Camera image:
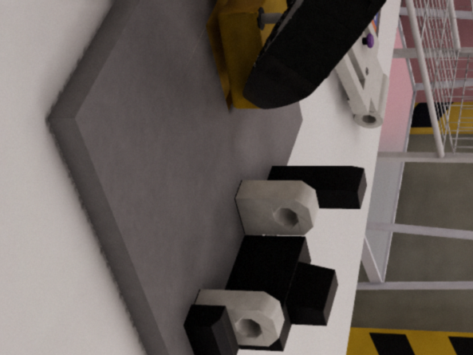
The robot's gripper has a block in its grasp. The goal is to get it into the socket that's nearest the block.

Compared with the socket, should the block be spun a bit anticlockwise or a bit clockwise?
anticlockwise
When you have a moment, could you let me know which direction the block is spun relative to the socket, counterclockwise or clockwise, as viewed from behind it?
Clockwise
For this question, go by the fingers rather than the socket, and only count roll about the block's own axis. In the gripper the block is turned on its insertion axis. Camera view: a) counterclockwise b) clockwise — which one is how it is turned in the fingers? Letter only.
b
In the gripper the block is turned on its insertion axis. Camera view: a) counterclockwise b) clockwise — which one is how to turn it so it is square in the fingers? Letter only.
a
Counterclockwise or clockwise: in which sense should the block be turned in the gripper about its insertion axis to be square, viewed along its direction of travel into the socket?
Counterclockwise
